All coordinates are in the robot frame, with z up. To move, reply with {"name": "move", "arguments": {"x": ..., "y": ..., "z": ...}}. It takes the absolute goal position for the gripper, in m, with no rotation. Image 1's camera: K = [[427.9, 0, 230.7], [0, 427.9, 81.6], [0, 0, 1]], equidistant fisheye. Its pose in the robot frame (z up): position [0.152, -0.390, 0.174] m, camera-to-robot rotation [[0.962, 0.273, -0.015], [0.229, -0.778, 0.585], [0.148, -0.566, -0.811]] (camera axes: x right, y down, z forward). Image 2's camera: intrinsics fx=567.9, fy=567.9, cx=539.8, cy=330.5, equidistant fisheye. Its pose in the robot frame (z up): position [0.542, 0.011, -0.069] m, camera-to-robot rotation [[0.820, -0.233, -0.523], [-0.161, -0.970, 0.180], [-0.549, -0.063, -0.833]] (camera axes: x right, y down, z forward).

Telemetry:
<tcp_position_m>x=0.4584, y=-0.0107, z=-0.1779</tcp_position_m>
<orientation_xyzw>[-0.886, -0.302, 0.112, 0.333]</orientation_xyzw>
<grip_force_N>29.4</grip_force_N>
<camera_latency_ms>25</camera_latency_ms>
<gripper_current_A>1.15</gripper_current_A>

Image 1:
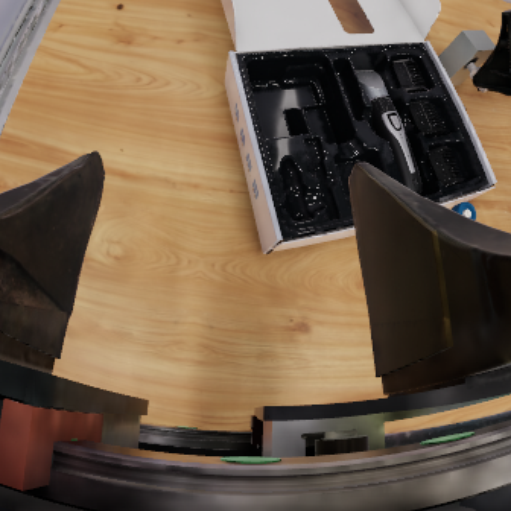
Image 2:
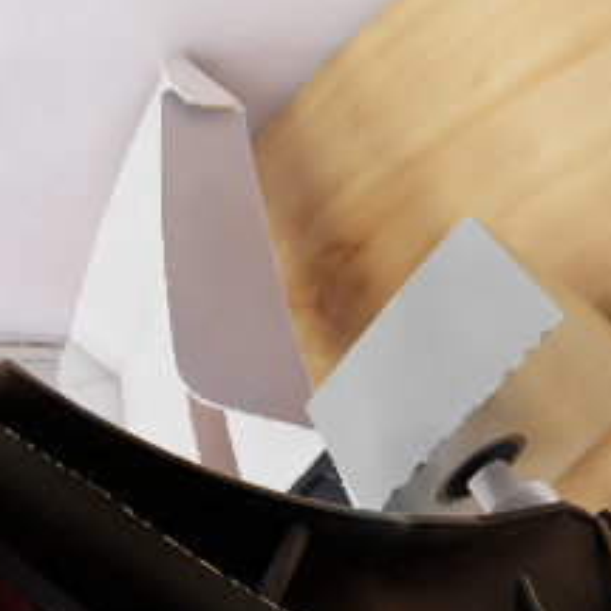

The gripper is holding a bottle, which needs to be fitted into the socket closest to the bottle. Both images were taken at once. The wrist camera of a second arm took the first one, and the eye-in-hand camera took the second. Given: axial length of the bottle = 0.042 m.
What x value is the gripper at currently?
0.4584 m
